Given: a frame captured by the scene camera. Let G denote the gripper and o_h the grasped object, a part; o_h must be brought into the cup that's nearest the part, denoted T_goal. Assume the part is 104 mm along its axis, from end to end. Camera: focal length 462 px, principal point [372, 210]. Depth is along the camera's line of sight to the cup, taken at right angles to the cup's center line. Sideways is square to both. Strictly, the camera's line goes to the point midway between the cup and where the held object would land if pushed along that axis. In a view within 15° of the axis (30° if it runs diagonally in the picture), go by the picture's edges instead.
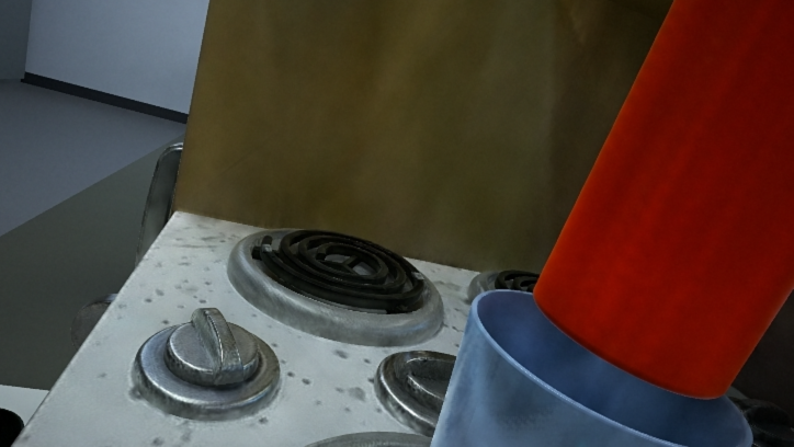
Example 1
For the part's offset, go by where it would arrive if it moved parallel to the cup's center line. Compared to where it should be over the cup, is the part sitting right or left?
right
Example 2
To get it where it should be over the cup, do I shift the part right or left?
left
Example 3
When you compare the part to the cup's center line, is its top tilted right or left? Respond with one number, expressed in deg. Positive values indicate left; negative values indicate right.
-4
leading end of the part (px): [617, 339]
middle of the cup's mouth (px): [597, 354]
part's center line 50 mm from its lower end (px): [767, 70]
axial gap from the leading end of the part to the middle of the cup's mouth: 0.41 cm
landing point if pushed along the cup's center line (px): [608, 358]
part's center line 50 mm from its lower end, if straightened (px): [744, 63]
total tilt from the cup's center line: 4 degrees
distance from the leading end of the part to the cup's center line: 0.21 cm
